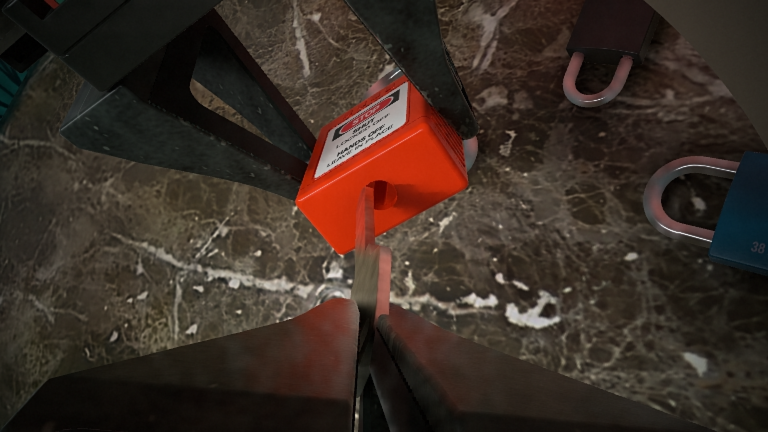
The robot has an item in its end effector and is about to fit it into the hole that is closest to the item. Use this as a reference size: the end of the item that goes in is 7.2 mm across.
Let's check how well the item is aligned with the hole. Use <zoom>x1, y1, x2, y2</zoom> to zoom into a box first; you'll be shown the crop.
<zoom>290, 110, 450, 270</zoom>
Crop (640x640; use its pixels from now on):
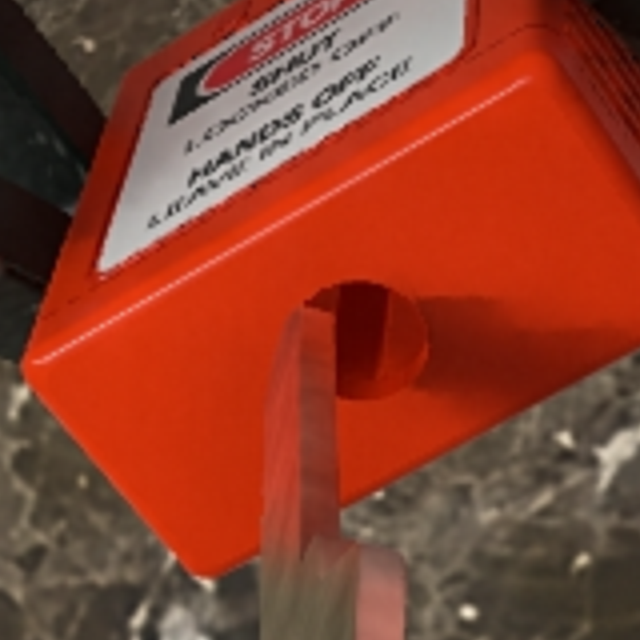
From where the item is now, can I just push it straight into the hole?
Not yet. Tilt the item's rear end 4.6 degrees to the left, pivoting on its leading end. Move the item 3.7 mm to the right and 1.7 mm away from the viewer. Then push it straight in.
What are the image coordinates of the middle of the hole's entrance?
x=359, y=341
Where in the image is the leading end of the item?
x=298, y=337
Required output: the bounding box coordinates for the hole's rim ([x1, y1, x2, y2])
[291, 280, 429, 400]
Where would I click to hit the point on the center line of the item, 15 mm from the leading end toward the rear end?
x=299, y=474
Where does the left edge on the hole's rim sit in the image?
x=291, y=332
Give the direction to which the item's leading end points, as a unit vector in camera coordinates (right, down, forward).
[-0.03, -0.52, 0.86]
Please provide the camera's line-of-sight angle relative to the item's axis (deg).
29.0
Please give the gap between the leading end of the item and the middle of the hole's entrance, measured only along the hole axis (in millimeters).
3.5
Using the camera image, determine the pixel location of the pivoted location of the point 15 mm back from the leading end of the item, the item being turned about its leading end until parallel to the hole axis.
x=276, y=475
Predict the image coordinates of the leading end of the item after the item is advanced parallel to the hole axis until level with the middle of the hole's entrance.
x=302, y=308
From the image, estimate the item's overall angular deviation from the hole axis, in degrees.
4.7
